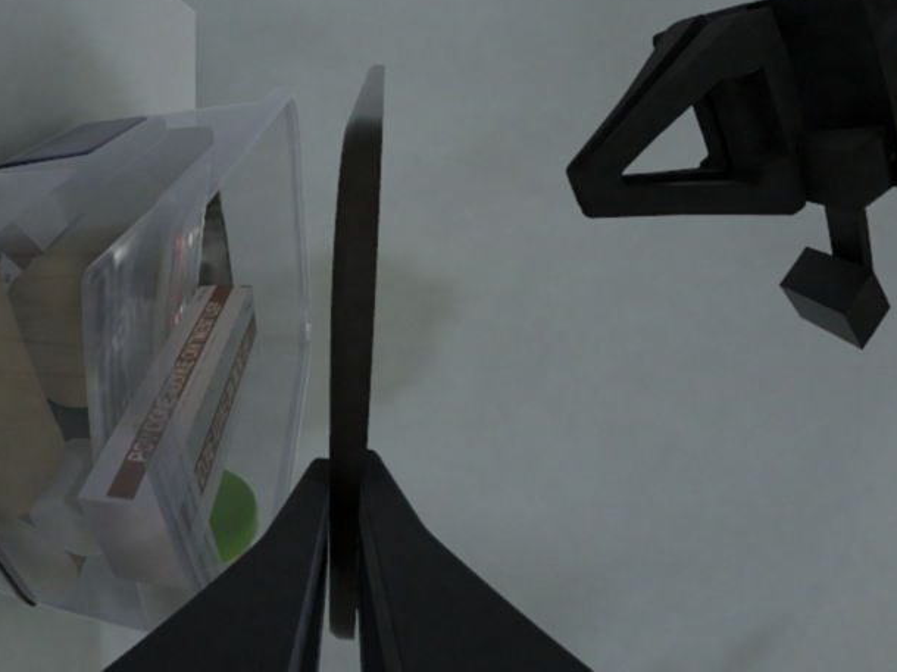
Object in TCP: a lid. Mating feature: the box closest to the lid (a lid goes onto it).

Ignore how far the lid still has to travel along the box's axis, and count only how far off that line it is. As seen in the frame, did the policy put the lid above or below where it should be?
Above

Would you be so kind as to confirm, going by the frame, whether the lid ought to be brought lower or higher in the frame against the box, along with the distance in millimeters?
Lower, 11 mm

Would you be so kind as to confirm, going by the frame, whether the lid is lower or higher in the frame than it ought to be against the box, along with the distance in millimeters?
Higher, 11 mm

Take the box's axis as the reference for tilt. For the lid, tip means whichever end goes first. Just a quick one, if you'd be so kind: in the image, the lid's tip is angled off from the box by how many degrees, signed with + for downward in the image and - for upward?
-4°

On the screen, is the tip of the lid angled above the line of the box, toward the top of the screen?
Yes
